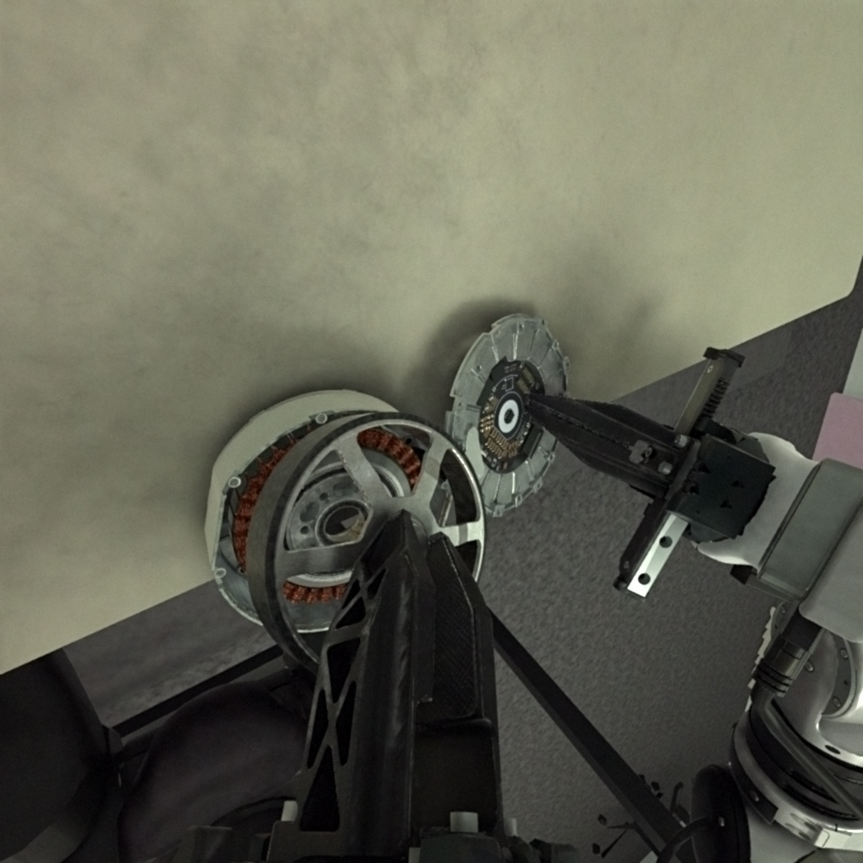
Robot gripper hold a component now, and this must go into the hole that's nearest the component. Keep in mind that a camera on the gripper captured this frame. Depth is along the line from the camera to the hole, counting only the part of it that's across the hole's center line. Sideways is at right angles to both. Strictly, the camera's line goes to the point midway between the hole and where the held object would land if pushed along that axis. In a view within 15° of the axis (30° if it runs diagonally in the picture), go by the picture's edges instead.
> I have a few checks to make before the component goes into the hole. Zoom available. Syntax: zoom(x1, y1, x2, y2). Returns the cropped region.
zoom(290, 460, 400, 570)
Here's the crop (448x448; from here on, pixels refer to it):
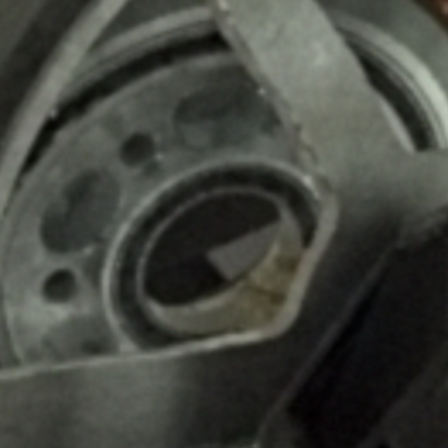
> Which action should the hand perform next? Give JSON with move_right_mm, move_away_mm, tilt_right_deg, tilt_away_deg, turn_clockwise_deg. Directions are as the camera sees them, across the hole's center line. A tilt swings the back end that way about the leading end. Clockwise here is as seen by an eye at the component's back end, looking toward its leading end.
{"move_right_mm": -1.4, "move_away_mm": 2.3, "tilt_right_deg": -21, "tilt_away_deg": 14, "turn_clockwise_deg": 0}
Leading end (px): (264, 301)
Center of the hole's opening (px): (221, 264)
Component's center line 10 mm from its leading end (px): (326, 316)
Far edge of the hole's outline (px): (255, 315)
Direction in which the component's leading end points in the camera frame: [-0.65, 0.04, 0.76]
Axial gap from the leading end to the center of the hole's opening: 11.0 mm
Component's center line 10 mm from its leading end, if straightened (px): (306, 364)
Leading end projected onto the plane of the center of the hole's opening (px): (223, 239)
